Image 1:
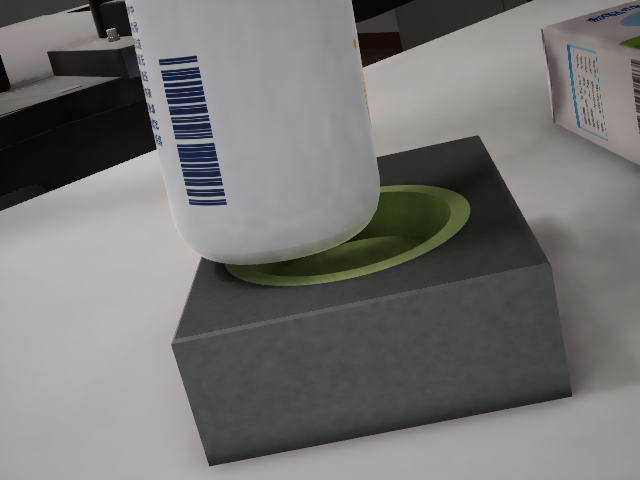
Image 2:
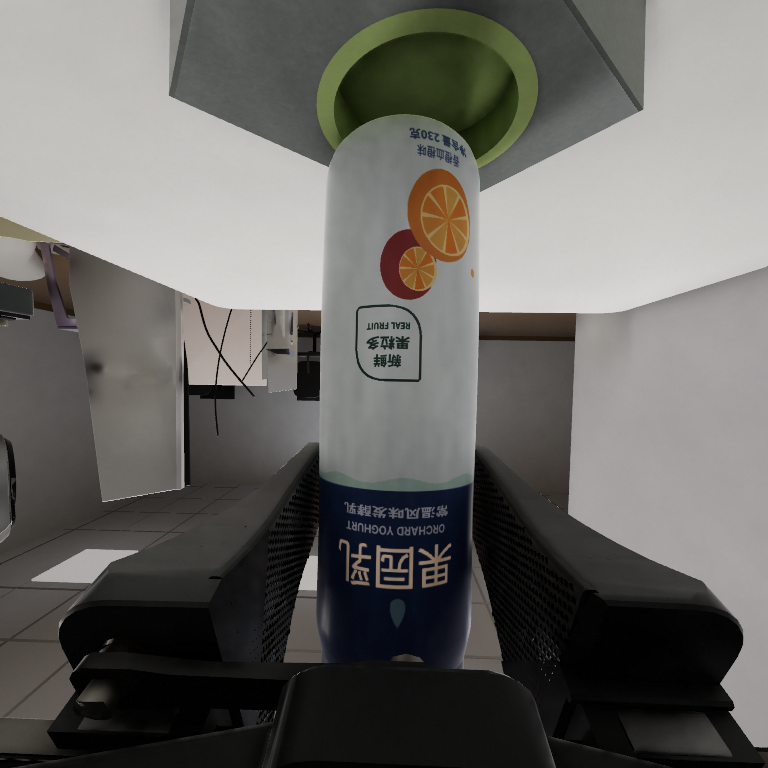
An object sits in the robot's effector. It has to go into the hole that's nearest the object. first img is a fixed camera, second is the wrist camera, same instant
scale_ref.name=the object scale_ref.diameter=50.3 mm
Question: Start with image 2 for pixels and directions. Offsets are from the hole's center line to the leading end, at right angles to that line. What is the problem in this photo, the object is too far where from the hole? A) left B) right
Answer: A
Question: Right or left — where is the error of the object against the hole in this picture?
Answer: Left
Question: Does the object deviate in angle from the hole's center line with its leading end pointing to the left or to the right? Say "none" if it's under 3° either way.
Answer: none
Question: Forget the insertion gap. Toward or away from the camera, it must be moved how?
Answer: Toward the camera
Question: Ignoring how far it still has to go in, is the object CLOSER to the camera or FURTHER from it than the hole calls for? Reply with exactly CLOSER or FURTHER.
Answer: FURTHER
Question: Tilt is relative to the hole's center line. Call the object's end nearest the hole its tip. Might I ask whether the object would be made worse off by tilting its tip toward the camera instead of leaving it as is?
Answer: No
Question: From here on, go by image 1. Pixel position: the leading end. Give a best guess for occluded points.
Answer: [283, 236]
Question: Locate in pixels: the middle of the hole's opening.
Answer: [345, 230]
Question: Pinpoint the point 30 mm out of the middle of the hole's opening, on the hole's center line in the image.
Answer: [318, 114]
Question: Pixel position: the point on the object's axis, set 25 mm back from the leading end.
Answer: [264, 136]
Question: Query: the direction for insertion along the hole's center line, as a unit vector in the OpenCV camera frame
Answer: [0.23, 0.91, 0.34]
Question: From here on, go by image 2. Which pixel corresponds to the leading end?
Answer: [402, 164]
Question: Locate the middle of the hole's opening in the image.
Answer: [423, 121]
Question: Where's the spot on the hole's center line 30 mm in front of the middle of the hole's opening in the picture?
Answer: [421, 223]
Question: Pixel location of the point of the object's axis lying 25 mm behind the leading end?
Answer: [401, 236]
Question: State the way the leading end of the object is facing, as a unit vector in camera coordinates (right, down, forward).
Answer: [0.02, -1.00, 0.07]
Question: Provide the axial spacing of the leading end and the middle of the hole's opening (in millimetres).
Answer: 3 mm
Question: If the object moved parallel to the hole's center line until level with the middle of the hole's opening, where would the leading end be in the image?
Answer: [402, 153]
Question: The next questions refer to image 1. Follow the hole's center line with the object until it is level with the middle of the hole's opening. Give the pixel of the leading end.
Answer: [287, 249]
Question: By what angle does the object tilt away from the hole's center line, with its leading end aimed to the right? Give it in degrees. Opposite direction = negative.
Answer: -4
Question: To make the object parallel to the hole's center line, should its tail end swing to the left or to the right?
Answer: Left
